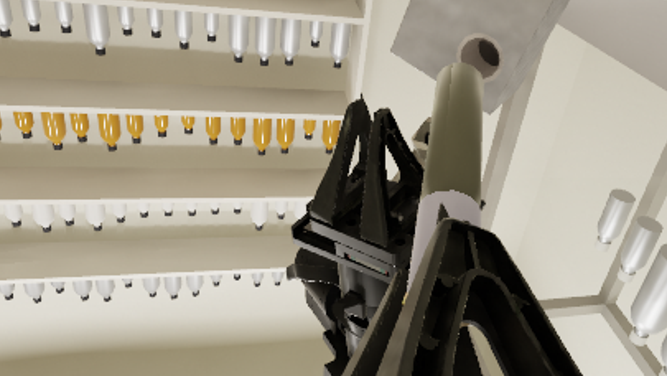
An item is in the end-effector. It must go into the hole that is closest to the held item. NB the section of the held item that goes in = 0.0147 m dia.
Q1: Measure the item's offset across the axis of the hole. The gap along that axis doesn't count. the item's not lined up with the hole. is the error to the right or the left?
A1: to the right

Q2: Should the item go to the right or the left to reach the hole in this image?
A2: The left

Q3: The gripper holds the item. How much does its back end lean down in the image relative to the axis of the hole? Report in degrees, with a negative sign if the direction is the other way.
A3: 15

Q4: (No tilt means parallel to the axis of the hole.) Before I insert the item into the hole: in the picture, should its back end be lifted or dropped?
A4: Lifted

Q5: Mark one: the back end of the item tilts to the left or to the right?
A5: right

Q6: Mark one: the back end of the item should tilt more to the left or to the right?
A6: left

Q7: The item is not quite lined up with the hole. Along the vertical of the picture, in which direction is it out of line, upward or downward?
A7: Upward

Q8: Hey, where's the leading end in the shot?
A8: [459, 81]

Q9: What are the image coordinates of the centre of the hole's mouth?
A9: [479, 58]

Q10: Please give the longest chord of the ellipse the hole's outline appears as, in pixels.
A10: 42 px

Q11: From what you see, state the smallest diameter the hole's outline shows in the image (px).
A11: 37 px

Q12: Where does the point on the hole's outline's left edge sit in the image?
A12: [460, 55]

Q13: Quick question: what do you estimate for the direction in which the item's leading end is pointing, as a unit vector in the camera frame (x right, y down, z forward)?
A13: [0.12, -0.64, 0.76]

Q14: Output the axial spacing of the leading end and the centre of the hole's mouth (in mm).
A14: 35.5 mm

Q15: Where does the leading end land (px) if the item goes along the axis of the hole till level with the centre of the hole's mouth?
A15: [499, 53]

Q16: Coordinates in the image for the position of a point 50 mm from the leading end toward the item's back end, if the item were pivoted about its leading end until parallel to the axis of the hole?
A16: [375, 139]

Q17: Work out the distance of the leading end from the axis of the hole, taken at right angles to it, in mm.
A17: 8.0 mm
